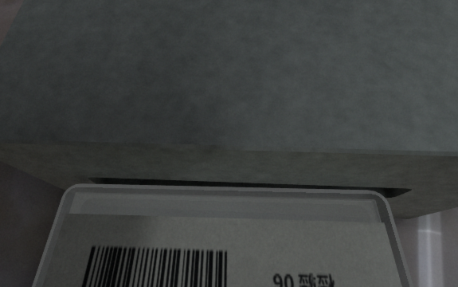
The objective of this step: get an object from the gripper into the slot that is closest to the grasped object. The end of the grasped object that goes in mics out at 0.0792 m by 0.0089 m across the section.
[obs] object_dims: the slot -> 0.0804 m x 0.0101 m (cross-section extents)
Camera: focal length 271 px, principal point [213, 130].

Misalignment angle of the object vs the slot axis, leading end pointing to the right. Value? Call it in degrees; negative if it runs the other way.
-1
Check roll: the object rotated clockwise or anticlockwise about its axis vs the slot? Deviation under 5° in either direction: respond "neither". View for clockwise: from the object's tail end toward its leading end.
neither
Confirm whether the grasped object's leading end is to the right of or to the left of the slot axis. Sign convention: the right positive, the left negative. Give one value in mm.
-5.6
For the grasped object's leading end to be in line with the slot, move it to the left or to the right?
Right
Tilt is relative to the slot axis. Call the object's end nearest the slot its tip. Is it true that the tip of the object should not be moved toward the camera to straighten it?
No
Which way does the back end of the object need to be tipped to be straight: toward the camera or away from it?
The back end needs to be tipped away from the camera.
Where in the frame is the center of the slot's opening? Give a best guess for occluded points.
[242, 187]
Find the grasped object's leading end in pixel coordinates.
[221, 189]
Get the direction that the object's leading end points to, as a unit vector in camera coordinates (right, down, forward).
[0.04, -0.85, 0.52]
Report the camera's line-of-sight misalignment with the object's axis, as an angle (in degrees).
71
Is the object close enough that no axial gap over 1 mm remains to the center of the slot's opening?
Yes
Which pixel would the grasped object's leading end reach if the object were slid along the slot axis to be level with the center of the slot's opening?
[221, 186]
